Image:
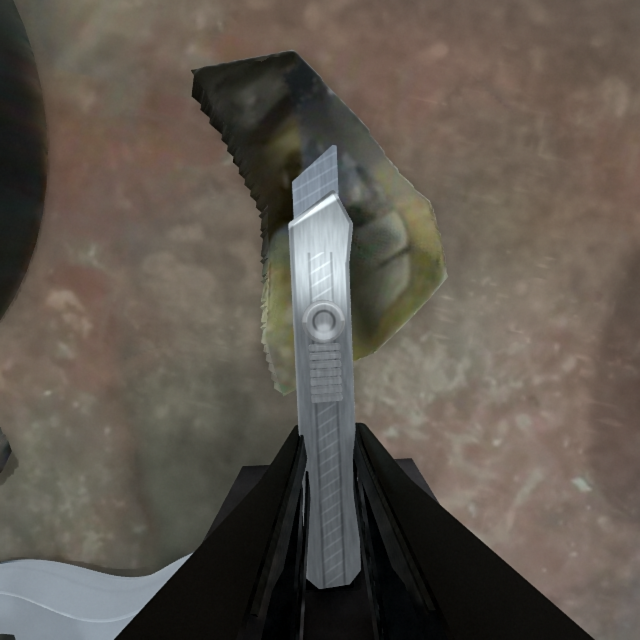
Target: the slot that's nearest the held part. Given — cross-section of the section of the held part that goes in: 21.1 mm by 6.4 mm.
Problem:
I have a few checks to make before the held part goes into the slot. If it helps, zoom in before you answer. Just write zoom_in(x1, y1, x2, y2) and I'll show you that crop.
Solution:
zoom_in(170, 350, 460, 640)
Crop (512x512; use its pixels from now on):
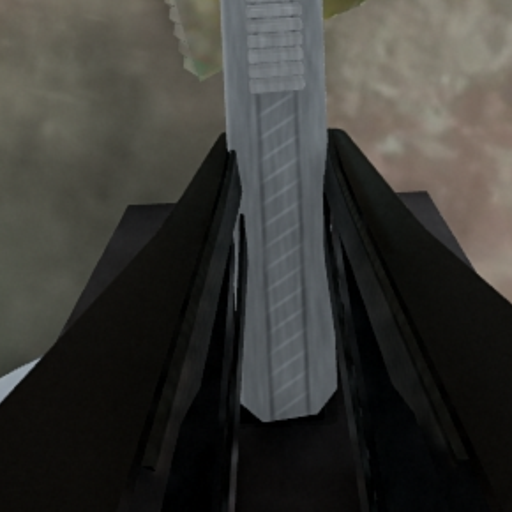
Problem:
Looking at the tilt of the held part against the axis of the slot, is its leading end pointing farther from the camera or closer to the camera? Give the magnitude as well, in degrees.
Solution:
Farther, 1°
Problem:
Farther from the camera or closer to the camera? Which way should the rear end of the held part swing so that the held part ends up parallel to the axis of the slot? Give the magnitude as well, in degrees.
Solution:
Farther, 1°
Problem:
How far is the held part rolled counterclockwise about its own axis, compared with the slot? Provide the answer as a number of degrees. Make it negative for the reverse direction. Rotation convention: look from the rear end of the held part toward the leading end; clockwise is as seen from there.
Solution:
6
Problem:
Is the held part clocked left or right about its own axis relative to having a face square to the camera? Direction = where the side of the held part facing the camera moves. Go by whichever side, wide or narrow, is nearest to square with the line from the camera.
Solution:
Right
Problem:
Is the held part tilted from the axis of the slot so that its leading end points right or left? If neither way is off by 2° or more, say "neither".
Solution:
neither
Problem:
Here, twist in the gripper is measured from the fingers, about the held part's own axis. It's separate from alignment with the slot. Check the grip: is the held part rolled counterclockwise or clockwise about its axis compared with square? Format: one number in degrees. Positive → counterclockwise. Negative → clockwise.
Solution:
5
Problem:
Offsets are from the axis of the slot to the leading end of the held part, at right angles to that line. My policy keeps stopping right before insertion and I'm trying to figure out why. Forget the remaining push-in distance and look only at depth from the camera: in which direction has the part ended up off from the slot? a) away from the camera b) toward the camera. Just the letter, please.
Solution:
b
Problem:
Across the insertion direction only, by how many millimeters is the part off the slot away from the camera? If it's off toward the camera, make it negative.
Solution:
-1.2 mm
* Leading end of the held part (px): [288, 404]
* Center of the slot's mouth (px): [275, 402]
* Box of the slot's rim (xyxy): [223, 381, 327, 424]
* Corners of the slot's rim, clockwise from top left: [227, 385], [322, 381], [327, 420], [223, 424]
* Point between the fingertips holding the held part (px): [279, 156]
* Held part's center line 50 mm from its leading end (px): [280, 182]
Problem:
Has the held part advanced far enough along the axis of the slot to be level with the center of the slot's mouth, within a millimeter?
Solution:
Yes
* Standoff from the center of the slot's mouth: 0.6 mm
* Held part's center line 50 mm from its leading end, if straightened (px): [275, 180]
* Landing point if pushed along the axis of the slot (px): [288, 407]
